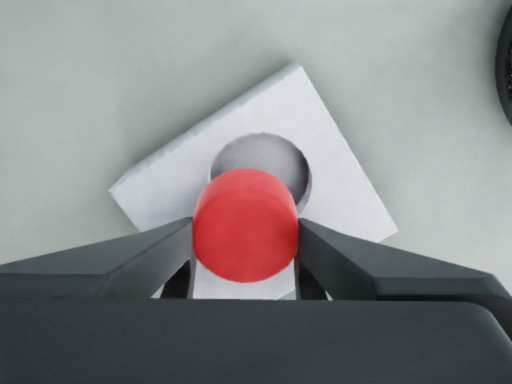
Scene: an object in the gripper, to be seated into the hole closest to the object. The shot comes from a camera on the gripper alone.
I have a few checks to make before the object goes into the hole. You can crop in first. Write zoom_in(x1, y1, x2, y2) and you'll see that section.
zoom_in(110, 70, 340, 300)
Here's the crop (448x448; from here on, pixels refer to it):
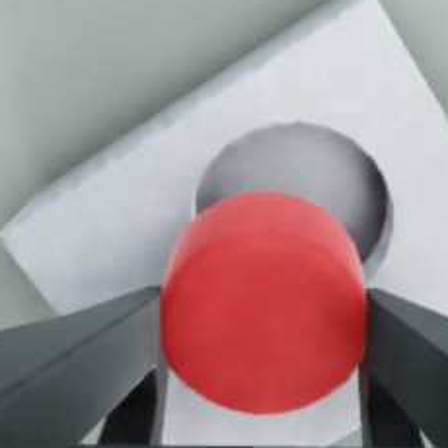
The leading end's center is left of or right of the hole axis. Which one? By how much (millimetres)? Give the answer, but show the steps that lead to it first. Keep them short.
Leading end at (265, 282), hole at (292, 222)
Gap along the axis ≈ 11.2 mm
Pushed straight in, it lands at (265, 259)
Its miss has a component of 26.7 px left
Scale that way ≈ 6.02 px/mm
Offset = 26.7 / 6.02 = 4.4 mm
So: Left, 4.4 mm
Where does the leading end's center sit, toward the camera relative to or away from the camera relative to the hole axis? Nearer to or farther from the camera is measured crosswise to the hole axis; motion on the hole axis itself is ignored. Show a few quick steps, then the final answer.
Leading end at (265, 282), hole at (292, 222)
Gap along the axis ≈ 11.2 mm
Pushed straight in, it lands at (265, 259)
Its miss has a component of 36.6 px away from the camera
Scale that way ≈ 5.73 px/mm
Offset = 36.6 / 5.73 = 6.4 mm
So: Away
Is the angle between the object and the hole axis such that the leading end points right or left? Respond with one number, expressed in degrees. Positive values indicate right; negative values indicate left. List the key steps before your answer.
Leading end at (265, 282)
10 mm back along its center line: (263, 313)
If it were straight, that would be at (264, 306)
The difference has a component of 0.6 px left
At about 6.87 px/mm, that's 0.6 / 6.87 = 0.1 mm
Its tail end leans asin(0.1 / 10) = 1° that way, so its leading end points right
So: 1
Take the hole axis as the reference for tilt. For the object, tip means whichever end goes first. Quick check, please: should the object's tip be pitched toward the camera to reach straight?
No
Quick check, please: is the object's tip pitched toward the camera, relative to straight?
Yes
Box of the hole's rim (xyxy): [190, 121, 393, 316]
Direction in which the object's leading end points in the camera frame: [0.00, -0.40, 0.91]
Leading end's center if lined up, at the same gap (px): (293, 243)
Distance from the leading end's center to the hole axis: 7.8 mm
